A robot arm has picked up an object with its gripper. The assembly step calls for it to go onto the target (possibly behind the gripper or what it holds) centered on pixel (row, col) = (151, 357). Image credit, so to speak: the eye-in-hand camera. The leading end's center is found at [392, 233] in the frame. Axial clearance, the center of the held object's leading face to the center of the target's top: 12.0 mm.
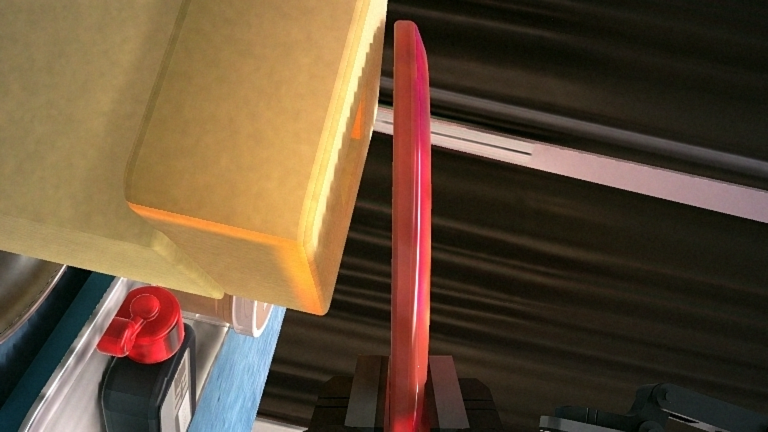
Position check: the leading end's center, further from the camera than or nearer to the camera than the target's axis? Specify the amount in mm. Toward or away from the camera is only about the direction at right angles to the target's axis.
Hard to tell from this view: somewhere between 3 mm nearer and 9 mm further. I'd look again from closer, or from another side.

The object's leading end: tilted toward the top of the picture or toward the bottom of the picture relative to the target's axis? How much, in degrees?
Down, 11°
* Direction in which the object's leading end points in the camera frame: [-1.00, -0.01, 0.01]
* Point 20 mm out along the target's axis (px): [441, 168]
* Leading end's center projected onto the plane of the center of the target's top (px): [343, 222]

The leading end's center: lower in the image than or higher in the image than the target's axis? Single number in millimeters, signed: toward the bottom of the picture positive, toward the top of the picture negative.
17

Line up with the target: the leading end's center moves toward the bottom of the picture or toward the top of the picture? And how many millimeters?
Up, 17 mm
